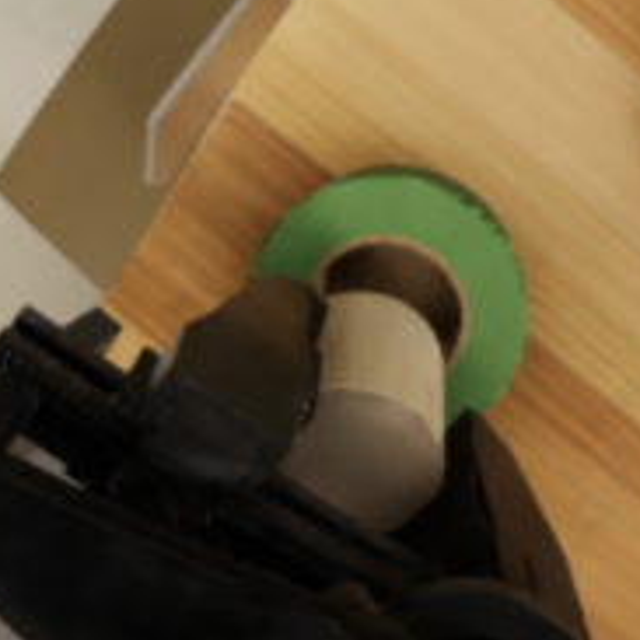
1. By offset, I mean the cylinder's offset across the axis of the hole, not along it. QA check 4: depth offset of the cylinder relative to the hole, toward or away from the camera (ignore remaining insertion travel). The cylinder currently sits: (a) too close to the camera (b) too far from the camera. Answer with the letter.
b

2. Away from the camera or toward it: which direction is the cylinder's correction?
Toward the camera.

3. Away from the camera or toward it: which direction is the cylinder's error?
Away from the camera.

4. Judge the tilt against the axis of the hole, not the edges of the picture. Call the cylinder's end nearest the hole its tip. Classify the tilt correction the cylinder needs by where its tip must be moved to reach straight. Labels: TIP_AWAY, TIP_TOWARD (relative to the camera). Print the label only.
TIP_AWAY

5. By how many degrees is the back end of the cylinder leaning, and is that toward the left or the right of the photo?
7°, toward the right.
